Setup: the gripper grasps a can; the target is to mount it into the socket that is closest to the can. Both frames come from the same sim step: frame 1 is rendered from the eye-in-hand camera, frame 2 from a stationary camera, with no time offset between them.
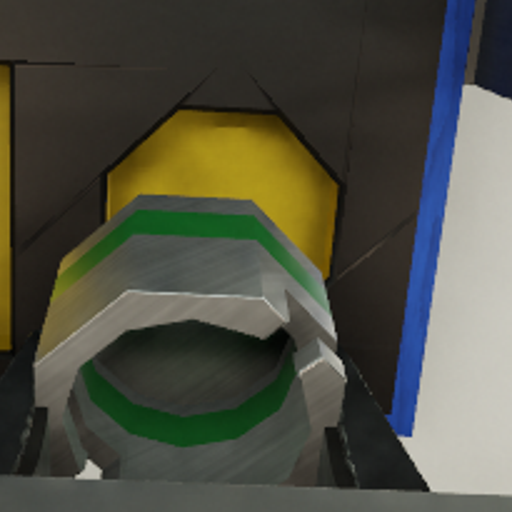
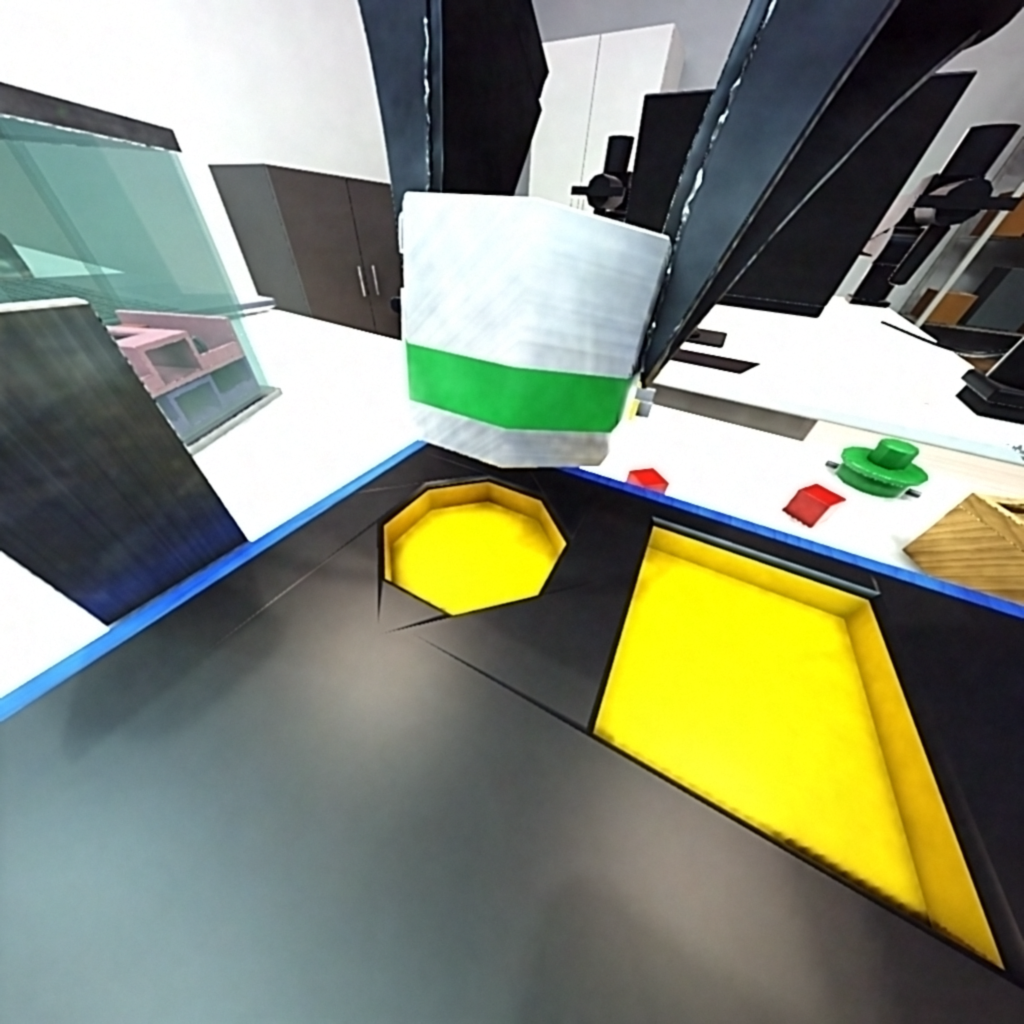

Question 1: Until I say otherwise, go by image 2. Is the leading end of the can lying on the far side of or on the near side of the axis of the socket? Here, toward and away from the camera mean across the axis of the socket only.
Far side
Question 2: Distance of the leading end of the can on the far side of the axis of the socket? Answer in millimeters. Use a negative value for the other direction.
3.1
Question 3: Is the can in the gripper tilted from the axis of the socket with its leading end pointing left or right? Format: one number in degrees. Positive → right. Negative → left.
-5.5
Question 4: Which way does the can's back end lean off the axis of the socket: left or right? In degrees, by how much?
5.5° right
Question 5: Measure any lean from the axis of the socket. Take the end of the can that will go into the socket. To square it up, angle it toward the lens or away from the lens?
Away from the lens
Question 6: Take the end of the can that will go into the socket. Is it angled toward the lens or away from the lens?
Toward the lens
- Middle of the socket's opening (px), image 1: (219, 229)
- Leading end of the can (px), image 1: (188, 311)
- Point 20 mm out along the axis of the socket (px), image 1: (223, 260)
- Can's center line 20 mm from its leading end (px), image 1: (187, 382)
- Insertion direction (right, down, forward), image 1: [0.00, -0.32, 0.95]
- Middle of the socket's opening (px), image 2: (475, 529)
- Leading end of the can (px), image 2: (512, 425)
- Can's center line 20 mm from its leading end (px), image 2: (528, 312)
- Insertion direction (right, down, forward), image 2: [-0.05, 0.75, 0.65]
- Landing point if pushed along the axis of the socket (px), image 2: (506, 521)
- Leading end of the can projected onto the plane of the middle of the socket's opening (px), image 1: (188, 261)
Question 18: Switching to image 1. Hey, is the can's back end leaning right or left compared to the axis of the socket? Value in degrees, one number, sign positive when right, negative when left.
-1.5
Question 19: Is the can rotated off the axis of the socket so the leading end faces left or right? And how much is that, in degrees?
1.5° right
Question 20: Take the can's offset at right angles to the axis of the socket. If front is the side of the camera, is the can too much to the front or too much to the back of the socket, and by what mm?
Too much to the back, 6.1 mm.
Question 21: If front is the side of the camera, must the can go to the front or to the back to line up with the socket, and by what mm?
To the front, 6.1 mm.
